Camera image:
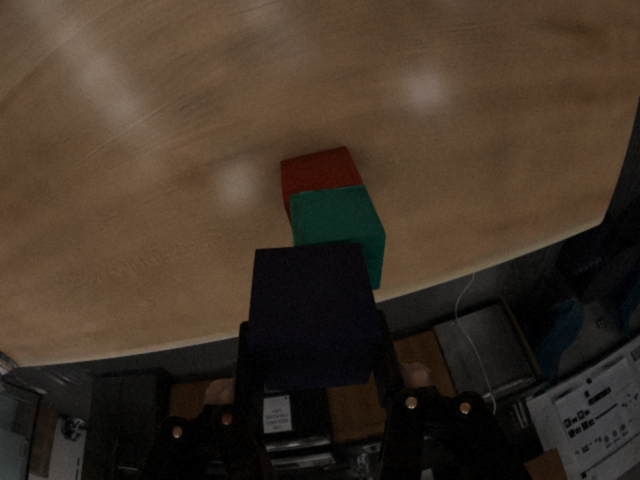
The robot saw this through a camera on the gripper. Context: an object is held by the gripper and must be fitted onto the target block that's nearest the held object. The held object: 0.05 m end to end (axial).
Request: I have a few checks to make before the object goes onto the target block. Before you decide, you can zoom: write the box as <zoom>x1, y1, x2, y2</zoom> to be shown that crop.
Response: <zoom>180, 110, 450, 380</zoom>
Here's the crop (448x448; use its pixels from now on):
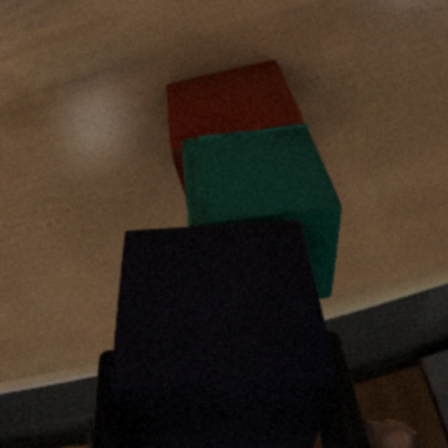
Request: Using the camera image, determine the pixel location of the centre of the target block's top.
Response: (267, 266)
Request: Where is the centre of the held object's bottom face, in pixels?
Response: (216, 282)
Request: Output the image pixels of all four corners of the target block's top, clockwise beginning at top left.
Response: (187, 226), (343, 204), (332, 298), (203, 317)
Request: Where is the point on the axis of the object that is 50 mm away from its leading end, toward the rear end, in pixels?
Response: (226, 428)
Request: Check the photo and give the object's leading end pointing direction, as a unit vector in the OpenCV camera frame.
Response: [-0.07, -0.67, 0.74]
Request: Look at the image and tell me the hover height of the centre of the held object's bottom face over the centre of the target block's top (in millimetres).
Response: 4 mm
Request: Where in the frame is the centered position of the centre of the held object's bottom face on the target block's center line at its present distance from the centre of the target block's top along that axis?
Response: (270, 275)
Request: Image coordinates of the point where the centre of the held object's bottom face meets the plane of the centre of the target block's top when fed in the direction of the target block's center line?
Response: (214, 272)
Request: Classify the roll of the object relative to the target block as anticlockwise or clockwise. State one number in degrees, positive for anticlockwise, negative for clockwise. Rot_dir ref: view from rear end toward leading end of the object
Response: -3
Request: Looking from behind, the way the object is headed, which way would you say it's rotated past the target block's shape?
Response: Clockwise.
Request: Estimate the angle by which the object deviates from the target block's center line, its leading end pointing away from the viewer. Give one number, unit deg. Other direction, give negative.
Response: +1
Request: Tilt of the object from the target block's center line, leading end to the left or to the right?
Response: Right
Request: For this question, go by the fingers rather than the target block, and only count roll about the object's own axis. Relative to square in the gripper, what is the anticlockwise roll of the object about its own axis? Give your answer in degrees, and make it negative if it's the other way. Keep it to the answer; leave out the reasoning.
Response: -2
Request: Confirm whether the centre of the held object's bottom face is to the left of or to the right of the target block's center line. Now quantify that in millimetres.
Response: Left, 17 mm
